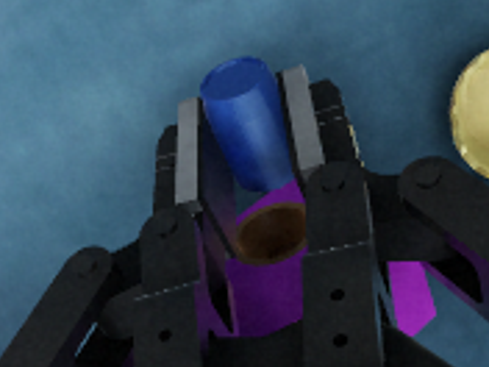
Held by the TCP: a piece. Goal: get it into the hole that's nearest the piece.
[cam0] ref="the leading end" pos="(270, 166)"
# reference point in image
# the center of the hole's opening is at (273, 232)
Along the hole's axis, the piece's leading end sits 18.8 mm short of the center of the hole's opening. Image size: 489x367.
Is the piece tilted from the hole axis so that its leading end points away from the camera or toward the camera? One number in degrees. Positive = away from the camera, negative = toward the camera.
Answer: +5

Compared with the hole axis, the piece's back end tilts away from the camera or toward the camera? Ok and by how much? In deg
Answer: Toward, 5°

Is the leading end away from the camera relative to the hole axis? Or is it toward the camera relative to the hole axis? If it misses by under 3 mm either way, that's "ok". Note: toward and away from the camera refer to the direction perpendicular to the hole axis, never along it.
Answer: ok

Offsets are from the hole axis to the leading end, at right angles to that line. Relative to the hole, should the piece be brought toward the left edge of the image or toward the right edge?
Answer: It should be brought toward the left edge.

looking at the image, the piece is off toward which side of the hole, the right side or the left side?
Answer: the right side

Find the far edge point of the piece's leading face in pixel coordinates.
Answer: (261, 145)

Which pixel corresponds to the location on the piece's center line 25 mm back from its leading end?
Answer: (238, 90)

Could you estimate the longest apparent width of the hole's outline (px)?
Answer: 76 px

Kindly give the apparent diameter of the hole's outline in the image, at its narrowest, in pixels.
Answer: 46 px

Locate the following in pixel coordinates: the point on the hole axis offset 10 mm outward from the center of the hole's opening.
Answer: (260, 205)

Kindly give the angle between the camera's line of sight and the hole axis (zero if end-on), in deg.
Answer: 52°

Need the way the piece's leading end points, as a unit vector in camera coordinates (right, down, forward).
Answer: [0.35, 0.84, 0.42]

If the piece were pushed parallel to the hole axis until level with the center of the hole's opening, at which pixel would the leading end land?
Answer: (293, 219)
